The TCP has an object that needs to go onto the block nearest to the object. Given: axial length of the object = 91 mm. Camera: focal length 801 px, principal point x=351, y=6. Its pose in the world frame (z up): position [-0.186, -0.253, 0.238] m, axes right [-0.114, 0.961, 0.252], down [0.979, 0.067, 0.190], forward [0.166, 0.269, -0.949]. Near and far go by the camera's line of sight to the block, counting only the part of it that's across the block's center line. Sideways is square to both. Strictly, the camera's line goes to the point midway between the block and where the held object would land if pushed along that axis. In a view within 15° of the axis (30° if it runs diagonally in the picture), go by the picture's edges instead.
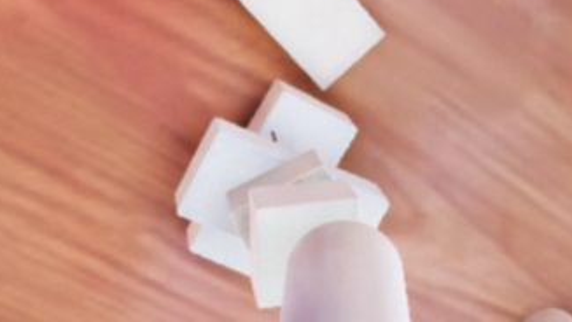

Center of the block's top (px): x=309, y=253
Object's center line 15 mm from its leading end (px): x=343, y=305
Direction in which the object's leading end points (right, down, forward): [0.00, -0.21, 0.98]
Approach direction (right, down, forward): [-0.25, -0.19, 0.95]
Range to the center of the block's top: 23.2 cm
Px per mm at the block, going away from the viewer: 3.2
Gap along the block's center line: 15 mm
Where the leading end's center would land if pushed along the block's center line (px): x=331, y=244
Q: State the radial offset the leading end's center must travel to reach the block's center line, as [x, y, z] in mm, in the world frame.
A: [2.6, -5.9, 0.0]
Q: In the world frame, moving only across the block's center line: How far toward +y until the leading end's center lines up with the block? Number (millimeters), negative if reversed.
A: -6
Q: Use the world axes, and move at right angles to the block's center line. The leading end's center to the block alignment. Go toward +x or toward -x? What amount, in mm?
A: +x, 3 mm
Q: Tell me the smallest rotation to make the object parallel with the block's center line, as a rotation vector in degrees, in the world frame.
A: [-15, -2, 0]
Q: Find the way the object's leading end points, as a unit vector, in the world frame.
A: [-0.04, 0.25, -0.97]
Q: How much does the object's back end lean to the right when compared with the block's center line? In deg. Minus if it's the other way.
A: -14
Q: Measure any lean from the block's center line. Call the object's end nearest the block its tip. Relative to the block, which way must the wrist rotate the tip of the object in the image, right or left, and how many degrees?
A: Left, 14 degrees
